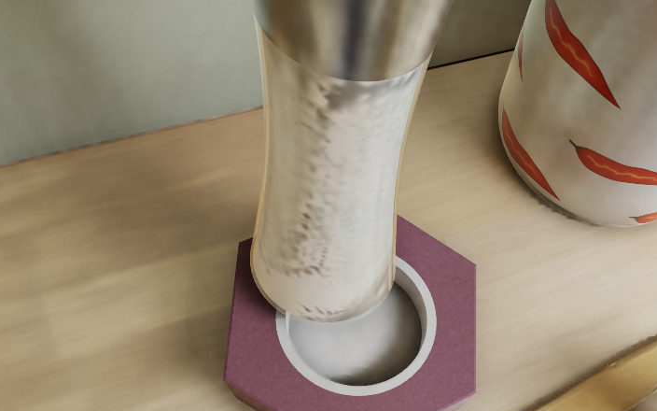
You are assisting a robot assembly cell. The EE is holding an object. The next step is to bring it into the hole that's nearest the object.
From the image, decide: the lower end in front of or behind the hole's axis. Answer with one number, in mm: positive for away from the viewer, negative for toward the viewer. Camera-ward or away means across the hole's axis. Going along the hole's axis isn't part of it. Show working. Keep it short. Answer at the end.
Lower end at [324, 262], hole at [358, 317]
Gap along the axis ≈ 10.3 mm
Pushed straight in, it lands at [324, 271]
Its miss has a component of 43.9 px away from the viewer
Scale that way ≈ 2.08 px/mm
Offset = 43.9 / 2.08 = 21.1 mm
So: 21.1
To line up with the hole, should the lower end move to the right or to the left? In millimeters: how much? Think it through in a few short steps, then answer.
Lower end at [324, 262], hole at [358, 317]
Gap along the axis ≈ 10.3 mm
Pushed straight in, it lands at [324, 271]
Its miss has a component of 35.3 px to the left
Scale that way ≈ 2.27 px/mm
Offset = 35.3 / 2.27 = 15.6 mm
So: 15.6 mm right
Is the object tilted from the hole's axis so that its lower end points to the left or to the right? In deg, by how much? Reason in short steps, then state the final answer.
Lower end at [324, 262]
50 mm back along its center line: [331, 193]
If it were straight, that would be at [323, 205]
The difference has a component of 7.0 px to the right
At about 2.84 px/mm, that's 7.0 / 2.84 = 2.5 mm
Its upper end leans asin(2.5 / 50) = 3° that way, so its lower end points to the left
So: 3° left
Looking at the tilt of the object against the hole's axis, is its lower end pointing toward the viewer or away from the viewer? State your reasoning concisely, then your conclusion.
Lower end at [324, 262]
50 mm back along its center line: [331, 193]
If it were straight, that would be at [323, 205]
The difference has a component of 12.5 px away from the viewer
At about 2.48 px/mm, that's 12.5 / 2.48 = 5.0 mm
Its upper end leans asin(5.0 / 50) = 6° that way, so its lower end points toward the viewer
So: toward
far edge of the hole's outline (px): [360, 253]
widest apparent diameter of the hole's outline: 142 px
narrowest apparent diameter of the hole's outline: 132 px
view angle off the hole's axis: 19°
